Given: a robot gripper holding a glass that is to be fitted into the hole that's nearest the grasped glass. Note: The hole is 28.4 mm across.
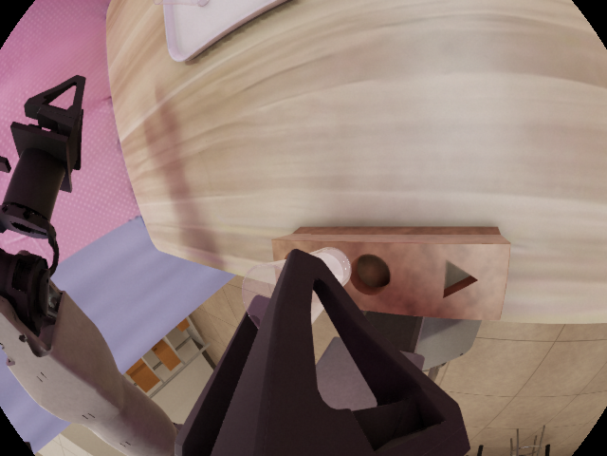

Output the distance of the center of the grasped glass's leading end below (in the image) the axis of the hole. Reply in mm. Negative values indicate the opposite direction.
-11.3

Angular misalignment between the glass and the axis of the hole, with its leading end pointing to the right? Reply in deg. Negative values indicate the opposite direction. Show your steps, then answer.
Leading end at [332, 267]
10 mm back along its center line: [324, 272]
If it were straight, that would be at [324, 272]
The difference has a component of 0.5 px to the right
At about 1.69 px/mm, that's 0.5 / 1.69 = 0.3 mm
Its rear end leans asin(0.3 / 10) = 2° that way, so its leading end points to the left
Answer: -2

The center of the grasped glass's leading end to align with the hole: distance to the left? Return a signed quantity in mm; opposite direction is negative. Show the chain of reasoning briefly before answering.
Leading end at [332, 267], hole at [369, 275]
Gap along the axis ≈ 26.7 mm
Pushed straight in, it lands at [350, 255]
Its miss has a component of 20.1 px to the left
Scale that way ≈ 1.44 px/mm
Offset = 20.1 / 1.44 = 14.0 mm
Answer: -14.0

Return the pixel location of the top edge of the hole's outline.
[370, 254]

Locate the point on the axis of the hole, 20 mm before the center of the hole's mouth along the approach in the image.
[358, 285]

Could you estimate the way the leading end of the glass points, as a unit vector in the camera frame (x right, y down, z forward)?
[0.52, -0.14, 0.84]

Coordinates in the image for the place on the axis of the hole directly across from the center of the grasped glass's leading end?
[354, 290]

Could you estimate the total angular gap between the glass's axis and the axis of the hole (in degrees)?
2°
